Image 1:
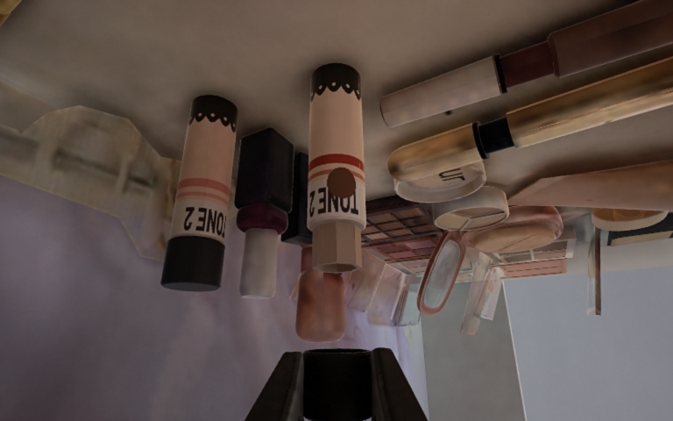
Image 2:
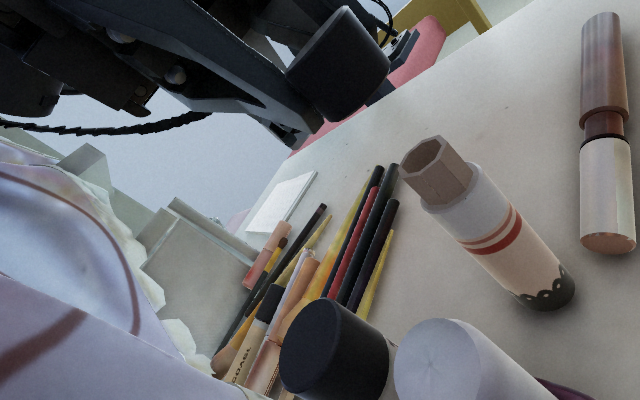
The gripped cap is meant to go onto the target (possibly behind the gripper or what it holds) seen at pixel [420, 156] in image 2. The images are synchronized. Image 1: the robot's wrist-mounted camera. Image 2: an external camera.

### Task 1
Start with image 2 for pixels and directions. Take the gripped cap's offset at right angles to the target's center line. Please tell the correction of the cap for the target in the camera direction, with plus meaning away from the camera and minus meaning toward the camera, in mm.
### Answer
-1.4 mm
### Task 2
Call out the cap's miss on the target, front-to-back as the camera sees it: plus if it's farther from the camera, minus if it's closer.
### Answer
+1.4 mm
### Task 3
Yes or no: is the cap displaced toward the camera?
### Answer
No
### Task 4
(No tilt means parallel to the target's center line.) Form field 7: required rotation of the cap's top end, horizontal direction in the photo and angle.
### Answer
Left, 2°
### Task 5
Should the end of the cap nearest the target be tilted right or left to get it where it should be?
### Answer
right
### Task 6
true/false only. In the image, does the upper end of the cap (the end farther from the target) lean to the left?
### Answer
false
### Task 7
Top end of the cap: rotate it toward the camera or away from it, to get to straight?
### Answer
Away
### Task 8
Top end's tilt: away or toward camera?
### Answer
toward
